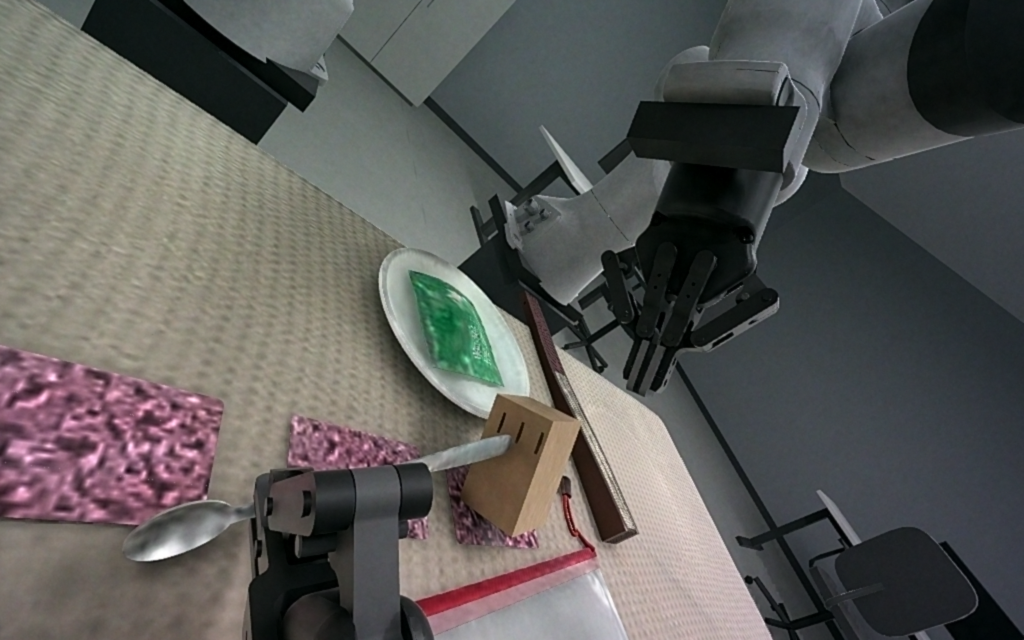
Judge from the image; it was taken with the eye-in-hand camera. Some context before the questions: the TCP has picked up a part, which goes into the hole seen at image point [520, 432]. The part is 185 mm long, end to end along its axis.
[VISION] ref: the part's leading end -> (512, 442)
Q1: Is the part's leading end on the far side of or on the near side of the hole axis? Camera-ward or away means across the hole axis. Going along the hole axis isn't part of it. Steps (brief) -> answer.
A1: Leading end at (512, 442), hole at (520, 432)
Gap along the axis ≈ 4.2 mm
Pushed straight in, it lands at (515, 442)
Its miss has a component of 4.5 px to the far side
Scale that way ≈ 1.35 px/mm
Offset = 4.5 / 1.35 = 3.3 mm
So: far side

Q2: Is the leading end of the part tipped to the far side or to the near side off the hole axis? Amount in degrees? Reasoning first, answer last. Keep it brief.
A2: Leading end at (512, 442)
50 mm back along its center line: (452, 457)
If it were straight, that would be at (461, 445)
The difference has a component of 9.9 px to the far side
At about 1.46 px/mm, that's 9.9 / 1.46 = 6.8 mm
Its tail end leans asin(6.8 / 50) = 8° that way, so its leading end points to the near side
So: 8° to the near side

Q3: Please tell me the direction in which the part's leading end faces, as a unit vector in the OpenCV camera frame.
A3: [0.64, 0.05, 0.77]

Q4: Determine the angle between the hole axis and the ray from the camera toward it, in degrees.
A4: 32
